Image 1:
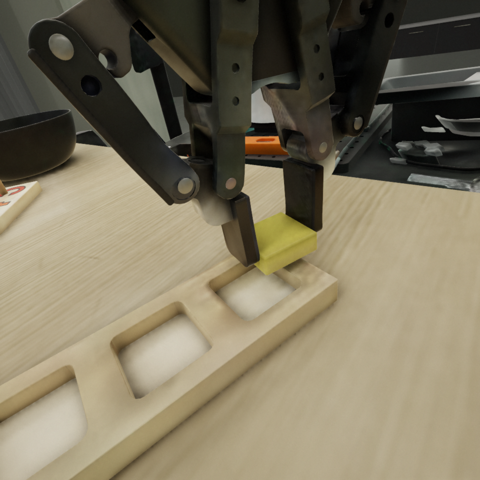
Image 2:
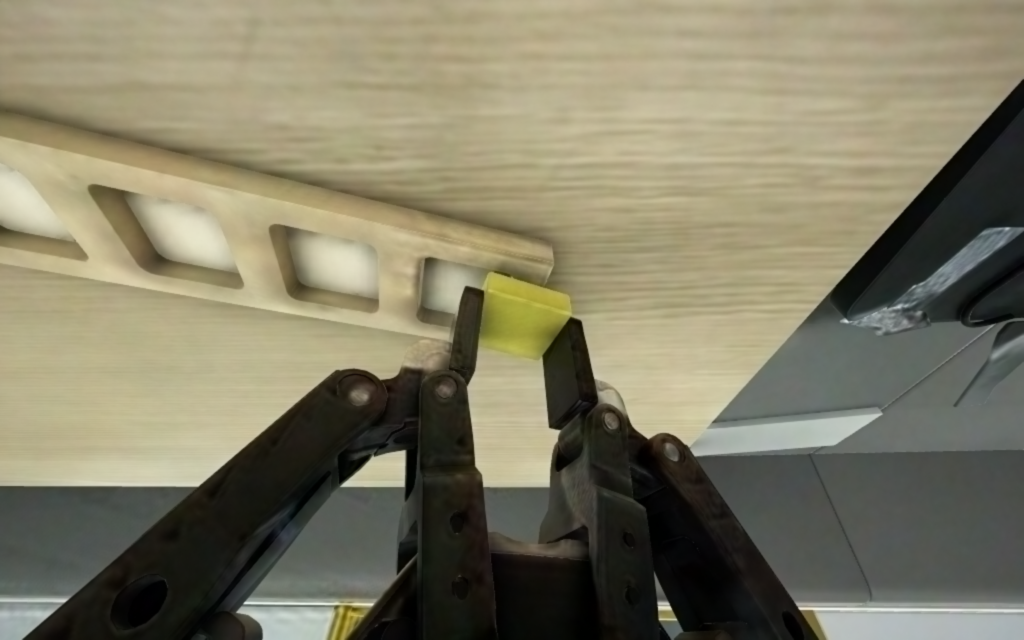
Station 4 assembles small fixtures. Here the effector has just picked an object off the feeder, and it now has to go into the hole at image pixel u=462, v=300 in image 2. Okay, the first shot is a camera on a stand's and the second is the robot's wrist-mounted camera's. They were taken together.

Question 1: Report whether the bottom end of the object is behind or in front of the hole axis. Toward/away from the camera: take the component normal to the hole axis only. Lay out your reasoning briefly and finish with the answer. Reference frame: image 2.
Image 2: leading end at (516, 309), hole at (462, 300)
Image 1: leading end at (275, 249), hole at (253, 282)
Let g be the gap along the axis, d the offset away from image 2's camera, and s the offset to the right in image 2
s ≈ 21.5 mm
In image 2 it looks 0.0 mm out along the axis: 0.68 g + 0.72 d - 0.08 s = 0.0
In image 1 it looks 15.1 mm out along the axis: 0.74 g - 0.51 d + 0.43 s = 15.1
Solving: g = 5.8 mm, d = -3.1 mm
So: in front
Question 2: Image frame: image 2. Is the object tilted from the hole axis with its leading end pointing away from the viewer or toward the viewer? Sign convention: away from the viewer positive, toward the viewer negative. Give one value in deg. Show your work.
Leading end at (516, 309)
10 mm back along its center line: (516, 328)
If it were straight, that would be at (516, 328)
The difference has a component of 0.0 px away from the viewer
At about 1.84 px/mm, that's 0.0 / 1.84 = 0.0 mm
Its back end leans asin(0.0 / 10) = 0° that way
So: 0
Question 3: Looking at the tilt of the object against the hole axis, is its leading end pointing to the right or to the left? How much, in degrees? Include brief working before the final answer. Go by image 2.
Leading end at (516, 309)
10 mm back along its center line: (516, 328)
If it were straight, that would be at (516, 328)
The difference has a component of 0.0 px to the right
At about 2.69 px/mm, that's 0.0 / 2.69 = 0.0 mm
Its back end leans asin(0.0 / 10) = 0° that way
So: 0°
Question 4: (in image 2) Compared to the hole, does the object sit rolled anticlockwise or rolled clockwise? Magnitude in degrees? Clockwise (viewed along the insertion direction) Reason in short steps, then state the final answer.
Across its leading end, its midline runs from (477, 298) to (552, 319)
Matched to the hole, that would run from (476, 301) to (554, 317)
So it's rolled about 6° clockwise
So: 6° clockwise
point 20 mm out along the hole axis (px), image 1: (247, 250)
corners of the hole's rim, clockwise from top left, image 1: (204, 282), (258, 251), (305, 282), (246, 323)
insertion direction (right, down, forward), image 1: [0.15, 0.82, 0.55]
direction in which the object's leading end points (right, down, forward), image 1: [0.15, 0.82, 0.55]
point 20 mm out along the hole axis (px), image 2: (456, 337)
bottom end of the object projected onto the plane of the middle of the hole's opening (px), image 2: (516, 299)
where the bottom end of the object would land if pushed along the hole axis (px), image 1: (276, 258)
